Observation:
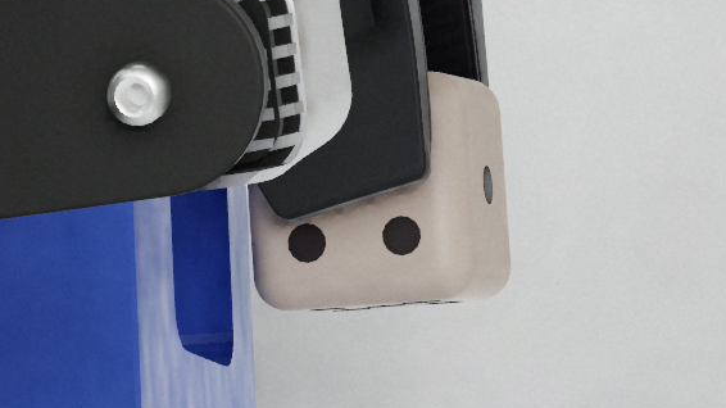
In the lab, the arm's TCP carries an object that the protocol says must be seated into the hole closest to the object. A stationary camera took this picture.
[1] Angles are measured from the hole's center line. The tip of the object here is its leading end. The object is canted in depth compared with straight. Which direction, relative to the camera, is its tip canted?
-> Away from the camera
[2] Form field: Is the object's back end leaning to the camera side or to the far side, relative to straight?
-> The back end leans 3° to the camera side.
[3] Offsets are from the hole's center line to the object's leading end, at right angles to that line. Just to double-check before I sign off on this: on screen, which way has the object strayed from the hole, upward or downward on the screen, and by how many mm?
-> Upward, 2.8 mm
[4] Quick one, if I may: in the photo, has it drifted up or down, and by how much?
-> Up, 2.8 mm
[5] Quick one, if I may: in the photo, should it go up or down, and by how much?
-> Down, 2.8 mm
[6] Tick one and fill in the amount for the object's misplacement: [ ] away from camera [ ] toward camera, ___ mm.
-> Toward camera, 1.3 mm
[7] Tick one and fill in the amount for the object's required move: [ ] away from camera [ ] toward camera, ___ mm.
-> Away from camera, 1.3 mm
